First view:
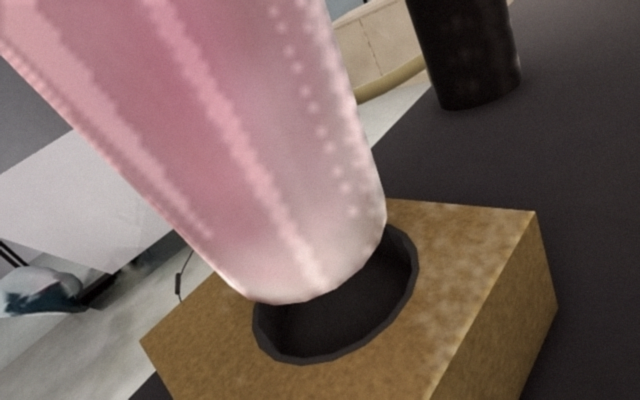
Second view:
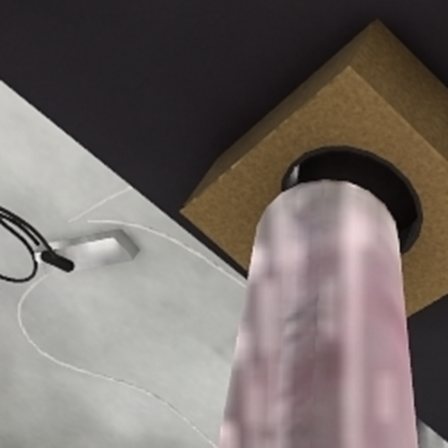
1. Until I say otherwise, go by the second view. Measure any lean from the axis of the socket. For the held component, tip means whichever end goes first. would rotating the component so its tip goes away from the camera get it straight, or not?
no

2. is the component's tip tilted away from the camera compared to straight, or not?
yes

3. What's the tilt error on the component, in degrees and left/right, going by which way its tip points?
12° left

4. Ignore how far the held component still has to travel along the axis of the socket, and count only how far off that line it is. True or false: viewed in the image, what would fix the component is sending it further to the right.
True

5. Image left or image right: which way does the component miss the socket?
Image left

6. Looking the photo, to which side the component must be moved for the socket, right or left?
Right
